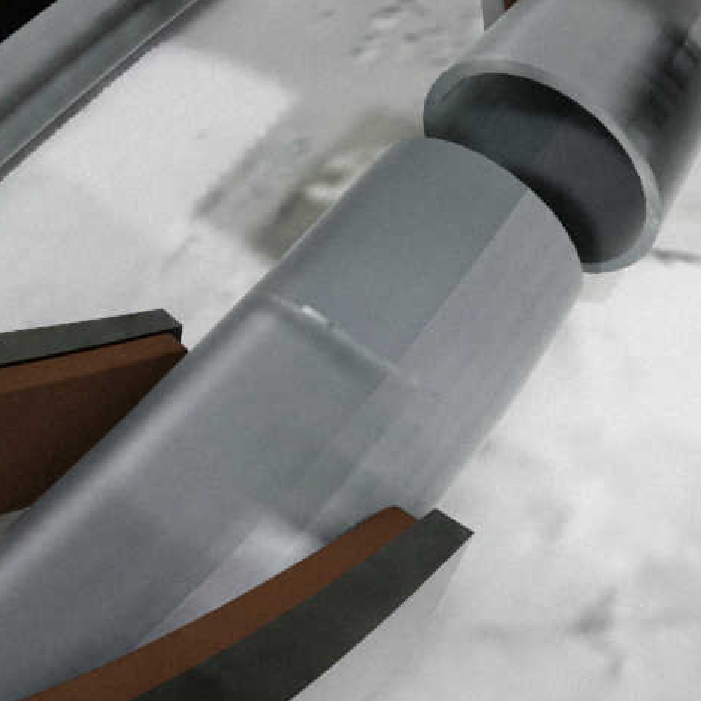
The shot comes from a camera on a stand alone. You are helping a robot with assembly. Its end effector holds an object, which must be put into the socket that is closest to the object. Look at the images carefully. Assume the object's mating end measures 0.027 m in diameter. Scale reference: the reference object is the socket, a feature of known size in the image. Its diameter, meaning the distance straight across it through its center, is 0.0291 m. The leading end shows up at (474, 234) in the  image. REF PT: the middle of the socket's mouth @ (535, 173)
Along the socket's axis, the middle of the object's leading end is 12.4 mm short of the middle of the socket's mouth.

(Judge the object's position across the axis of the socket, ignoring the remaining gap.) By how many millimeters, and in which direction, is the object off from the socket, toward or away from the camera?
1.3 mm toward the camera
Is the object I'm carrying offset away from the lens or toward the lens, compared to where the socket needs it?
It's offset toward the lens.
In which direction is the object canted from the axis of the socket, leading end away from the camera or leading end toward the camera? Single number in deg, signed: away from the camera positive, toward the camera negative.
0
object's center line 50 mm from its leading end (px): (139, 599)
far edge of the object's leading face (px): (441, 275)
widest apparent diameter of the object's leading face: 245 px
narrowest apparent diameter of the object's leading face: 124 px
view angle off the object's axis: 61°
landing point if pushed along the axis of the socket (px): (531, 162)
